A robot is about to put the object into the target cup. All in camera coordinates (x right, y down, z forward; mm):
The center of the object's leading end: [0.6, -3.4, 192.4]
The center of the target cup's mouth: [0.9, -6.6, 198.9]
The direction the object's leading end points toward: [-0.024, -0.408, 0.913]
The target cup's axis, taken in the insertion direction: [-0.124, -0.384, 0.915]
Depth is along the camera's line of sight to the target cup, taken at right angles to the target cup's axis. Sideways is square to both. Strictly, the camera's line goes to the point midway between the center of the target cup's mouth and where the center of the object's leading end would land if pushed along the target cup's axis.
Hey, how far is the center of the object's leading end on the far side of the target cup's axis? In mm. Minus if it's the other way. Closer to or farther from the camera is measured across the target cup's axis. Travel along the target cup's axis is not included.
+0.1
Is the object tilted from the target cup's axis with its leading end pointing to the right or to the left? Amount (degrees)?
right, 6°
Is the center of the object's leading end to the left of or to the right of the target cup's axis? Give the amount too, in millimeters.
left, 1.2 mm
